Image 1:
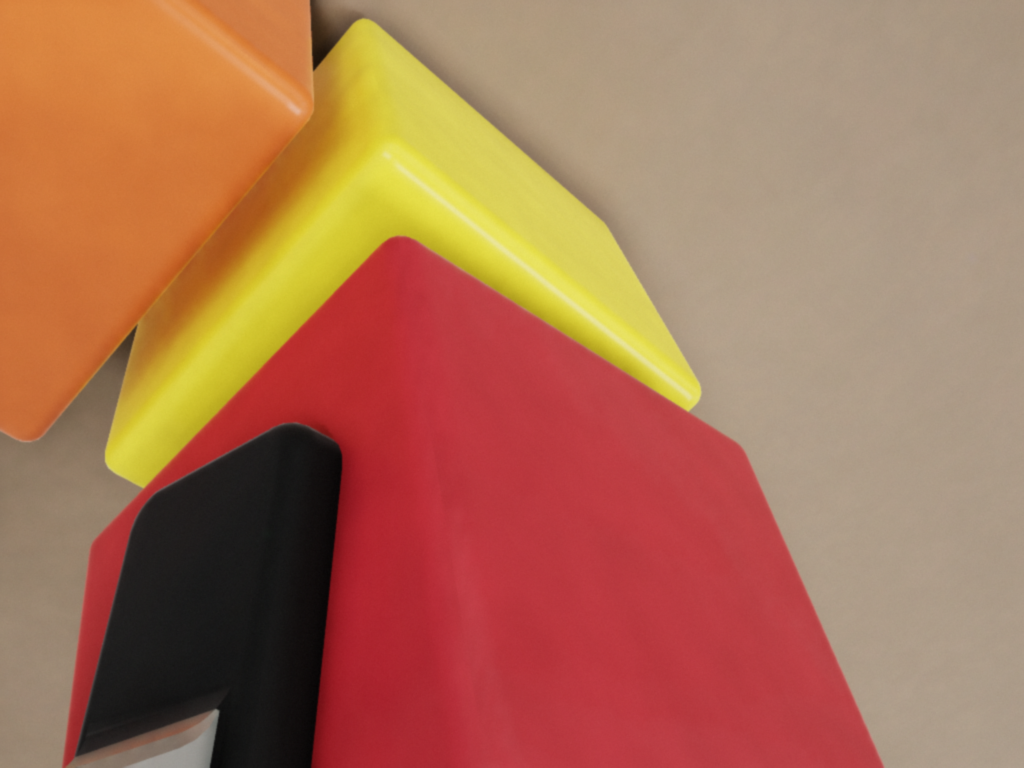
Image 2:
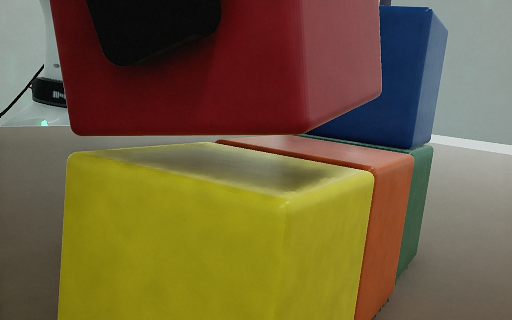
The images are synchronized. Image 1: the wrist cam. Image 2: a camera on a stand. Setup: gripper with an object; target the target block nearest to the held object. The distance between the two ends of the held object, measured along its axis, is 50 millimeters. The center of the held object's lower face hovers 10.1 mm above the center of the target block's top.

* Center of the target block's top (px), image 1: (415, 433)
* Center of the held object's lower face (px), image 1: (426, 488)
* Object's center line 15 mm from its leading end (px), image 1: (445, 608)
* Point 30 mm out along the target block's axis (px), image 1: (445, 625)
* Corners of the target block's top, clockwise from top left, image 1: (388, 135), (712, 399), (434, 650), (95, 471)
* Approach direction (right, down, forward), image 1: [-0.17, -0.53, 0.83]
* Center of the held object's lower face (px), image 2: (240, 115)
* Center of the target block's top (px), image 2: (234, 162)
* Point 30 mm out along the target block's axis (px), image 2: (250, 21)
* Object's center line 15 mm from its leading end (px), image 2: (233, 44)
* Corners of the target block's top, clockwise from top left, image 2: (63, 150), (205, 140), (377, 171), (289, 202)
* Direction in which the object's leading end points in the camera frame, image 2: [0.09, 0.97, 0.21]
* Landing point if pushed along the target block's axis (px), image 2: (235, 162)
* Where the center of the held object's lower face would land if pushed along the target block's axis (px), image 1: (417, 433)
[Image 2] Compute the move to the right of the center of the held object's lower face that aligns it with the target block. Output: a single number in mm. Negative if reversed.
-0.1
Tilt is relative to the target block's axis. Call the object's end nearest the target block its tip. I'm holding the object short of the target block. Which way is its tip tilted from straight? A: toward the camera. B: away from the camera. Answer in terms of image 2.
B
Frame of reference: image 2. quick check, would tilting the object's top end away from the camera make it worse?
no
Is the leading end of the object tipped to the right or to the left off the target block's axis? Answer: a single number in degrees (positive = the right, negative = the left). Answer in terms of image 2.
+12
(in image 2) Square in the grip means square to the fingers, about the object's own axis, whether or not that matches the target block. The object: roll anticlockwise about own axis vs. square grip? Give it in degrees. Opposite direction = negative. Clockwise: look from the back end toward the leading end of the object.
+5
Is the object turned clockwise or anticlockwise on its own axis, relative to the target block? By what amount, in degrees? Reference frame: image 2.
Anticlockwise, 2°
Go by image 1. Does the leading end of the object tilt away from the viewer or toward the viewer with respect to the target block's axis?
Toward
